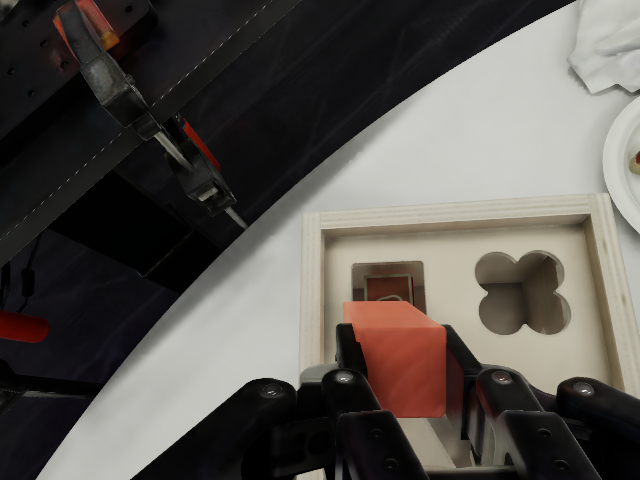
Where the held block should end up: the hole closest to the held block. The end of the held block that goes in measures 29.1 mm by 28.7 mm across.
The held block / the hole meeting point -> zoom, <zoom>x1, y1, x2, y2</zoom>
<zoom>200, 200, 480, 480</zoom>
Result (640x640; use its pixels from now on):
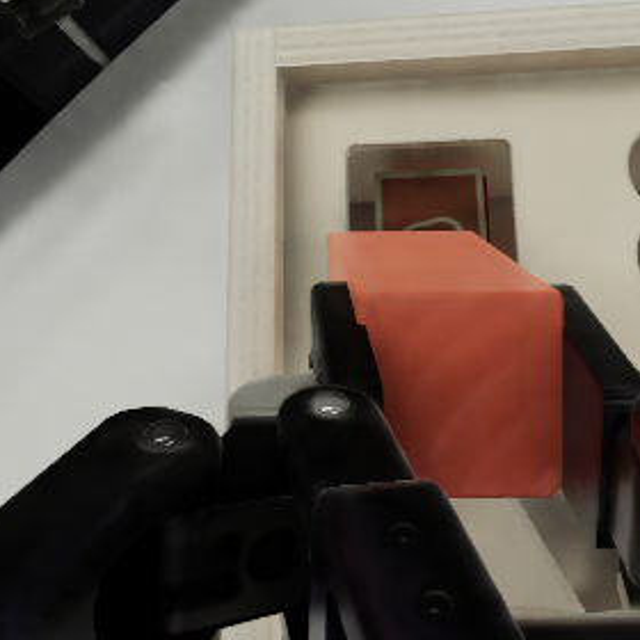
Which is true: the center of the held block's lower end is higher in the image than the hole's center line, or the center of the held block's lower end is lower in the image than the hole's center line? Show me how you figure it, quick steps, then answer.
Lower end at (401, 304), hole at (430, 223)
Gap along the axis ≈ 9.4 mm
Pushed straight in, it lands at (404, 310)
Its miss has a component of 86.9 px toward the bottom of the picture
Scale that way ≈ 4.87 px/mm
Offset = 86.9 / 4.87 = 17.8 mm
=> Lower
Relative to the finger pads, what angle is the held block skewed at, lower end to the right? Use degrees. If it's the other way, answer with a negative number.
0
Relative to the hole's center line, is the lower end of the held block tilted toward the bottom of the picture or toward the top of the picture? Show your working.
Lower end at (401, 304)
50 mm back along its center line: (447, 375)
If it were straight, that would be at (380, 260)
The difference has a component of 113.2 px toward the bottom of the picture
At about 6.81 px/mm, that's 113.2 / 6.81 = 16.6 mm
Its upper end leans asin(16.6 / 50) = 19° that way, so its lower end points toward the top of the picture
=> Up
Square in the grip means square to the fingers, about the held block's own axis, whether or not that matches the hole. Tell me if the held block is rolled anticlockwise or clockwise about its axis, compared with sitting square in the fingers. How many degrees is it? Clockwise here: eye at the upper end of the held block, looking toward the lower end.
Anticlockwise, 1°
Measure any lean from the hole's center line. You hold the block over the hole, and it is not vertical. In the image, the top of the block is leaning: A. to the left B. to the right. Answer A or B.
B
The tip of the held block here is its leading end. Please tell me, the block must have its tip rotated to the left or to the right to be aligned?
To the right.
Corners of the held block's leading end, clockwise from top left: (326, 231), (473, 228), (476, 377), (329, 380)
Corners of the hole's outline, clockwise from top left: (345, 145), (510, 138), (521, 307), (347, 309)
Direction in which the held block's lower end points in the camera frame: [-0.02, -0.01, 1.00]
